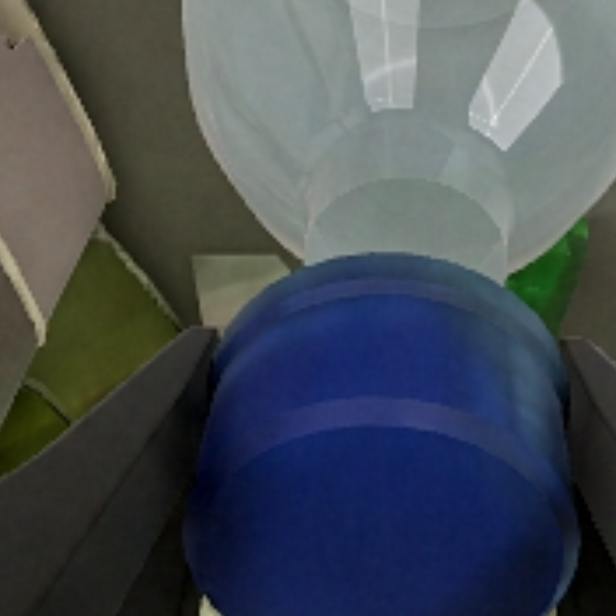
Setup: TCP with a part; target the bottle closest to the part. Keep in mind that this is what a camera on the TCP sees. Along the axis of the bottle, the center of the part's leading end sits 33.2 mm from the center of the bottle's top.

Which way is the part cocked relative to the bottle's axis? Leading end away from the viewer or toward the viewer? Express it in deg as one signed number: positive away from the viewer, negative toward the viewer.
+2
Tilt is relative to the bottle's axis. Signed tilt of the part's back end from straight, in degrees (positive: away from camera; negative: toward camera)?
-2°
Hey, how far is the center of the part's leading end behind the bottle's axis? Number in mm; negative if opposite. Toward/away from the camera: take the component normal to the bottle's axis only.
-8
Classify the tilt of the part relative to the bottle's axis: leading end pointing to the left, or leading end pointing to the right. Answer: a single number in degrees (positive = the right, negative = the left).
-1
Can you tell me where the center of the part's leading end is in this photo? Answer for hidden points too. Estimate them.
[388, 402]
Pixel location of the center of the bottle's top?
[405, 265]
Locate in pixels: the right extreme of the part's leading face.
[567, 412]
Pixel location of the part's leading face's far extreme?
[379, 529]
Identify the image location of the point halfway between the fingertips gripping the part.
[388, 380]
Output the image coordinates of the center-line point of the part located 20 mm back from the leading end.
[380, 562]
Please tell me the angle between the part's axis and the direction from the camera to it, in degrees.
41 degrees
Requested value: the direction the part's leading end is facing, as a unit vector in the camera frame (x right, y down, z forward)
[0.01, -0.51, 0.86]
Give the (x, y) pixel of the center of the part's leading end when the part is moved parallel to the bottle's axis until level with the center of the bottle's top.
[403, 215]
